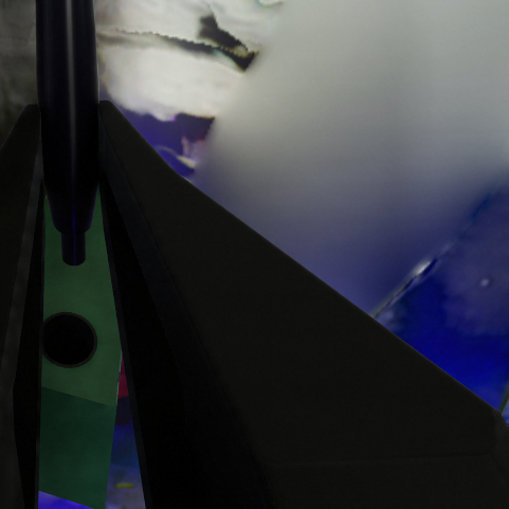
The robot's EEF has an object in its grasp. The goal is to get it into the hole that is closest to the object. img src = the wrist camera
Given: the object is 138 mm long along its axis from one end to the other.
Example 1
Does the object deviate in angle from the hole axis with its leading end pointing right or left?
right
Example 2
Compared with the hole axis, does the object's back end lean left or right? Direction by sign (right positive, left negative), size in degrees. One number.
-5
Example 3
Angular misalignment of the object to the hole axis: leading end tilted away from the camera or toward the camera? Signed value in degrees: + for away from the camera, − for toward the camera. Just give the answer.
-2
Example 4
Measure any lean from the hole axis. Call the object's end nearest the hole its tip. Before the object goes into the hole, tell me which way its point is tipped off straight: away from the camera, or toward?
Toward
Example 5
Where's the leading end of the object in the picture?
(73, 256)
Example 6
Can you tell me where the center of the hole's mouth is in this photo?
(67, 338)
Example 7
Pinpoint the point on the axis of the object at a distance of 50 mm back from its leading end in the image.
(66, 56)
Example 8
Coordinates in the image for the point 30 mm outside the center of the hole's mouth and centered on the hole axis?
(73, 245)
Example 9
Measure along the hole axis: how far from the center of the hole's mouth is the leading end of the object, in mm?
27 mm
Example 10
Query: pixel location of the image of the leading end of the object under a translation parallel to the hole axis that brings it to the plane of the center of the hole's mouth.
(68, 339)
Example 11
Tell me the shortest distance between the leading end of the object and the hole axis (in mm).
0 mm
